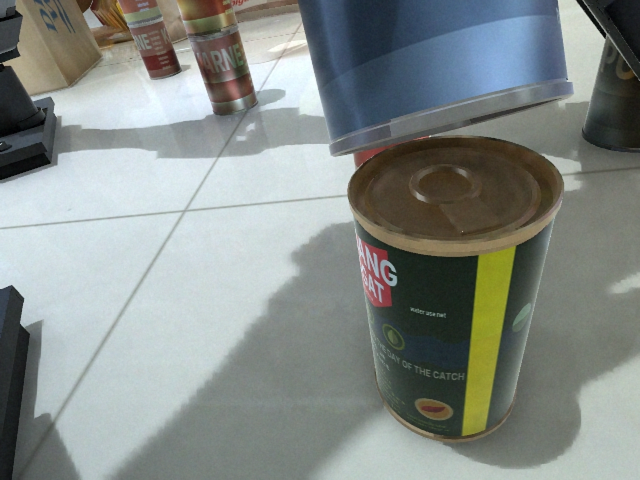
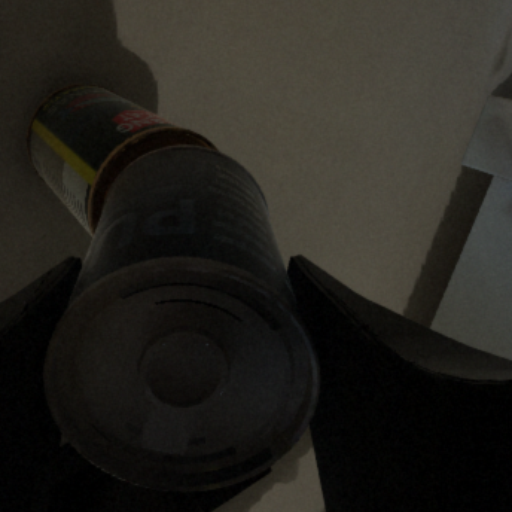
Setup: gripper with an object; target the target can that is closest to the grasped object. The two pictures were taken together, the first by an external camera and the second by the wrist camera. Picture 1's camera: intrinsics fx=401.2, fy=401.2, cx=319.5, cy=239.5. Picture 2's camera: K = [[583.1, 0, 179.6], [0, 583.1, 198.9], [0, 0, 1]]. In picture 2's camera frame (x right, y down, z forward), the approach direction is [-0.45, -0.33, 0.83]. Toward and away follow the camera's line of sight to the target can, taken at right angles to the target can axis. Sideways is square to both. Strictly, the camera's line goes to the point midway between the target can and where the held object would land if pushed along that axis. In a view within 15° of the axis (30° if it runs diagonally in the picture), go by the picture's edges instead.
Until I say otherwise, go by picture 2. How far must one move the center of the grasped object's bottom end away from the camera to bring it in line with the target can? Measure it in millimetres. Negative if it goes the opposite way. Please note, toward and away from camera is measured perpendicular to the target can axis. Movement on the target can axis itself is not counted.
-2.0
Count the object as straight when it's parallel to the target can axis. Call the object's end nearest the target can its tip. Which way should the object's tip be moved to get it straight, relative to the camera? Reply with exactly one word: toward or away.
toward
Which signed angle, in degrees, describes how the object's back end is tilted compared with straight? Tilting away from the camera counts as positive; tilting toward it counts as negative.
-22°
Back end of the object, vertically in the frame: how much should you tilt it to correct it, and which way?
18°, up
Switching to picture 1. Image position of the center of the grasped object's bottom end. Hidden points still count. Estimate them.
(441, 130)
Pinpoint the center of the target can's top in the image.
(447, 178)
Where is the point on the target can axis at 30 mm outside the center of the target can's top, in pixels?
(451, 56)
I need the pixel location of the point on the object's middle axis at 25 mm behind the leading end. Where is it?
(421, 19)
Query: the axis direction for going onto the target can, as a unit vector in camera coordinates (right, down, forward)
[0.17, 0.78, 0.61]
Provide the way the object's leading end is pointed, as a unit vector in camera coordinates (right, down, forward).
[0.23, 0.96, 0.16]
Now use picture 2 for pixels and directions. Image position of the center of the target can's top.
(164, 204)
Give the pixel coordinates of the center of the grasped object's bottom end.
(185, 225)
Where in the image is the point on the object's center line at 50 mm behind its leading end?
(182, 307)
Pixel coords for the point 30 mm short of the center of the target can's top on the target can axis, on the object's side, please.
(208, 238)
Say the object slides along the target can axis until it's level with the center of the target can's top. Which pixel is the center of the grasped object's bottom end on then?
(166, 210)
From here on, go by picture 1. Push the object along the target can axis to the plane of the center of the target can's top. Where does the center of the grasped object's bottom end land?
(440, 181)
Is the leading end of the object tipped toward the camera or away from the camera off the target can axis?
Toward
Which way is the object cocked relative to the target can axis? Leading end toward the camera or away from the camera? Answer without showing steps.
Toward
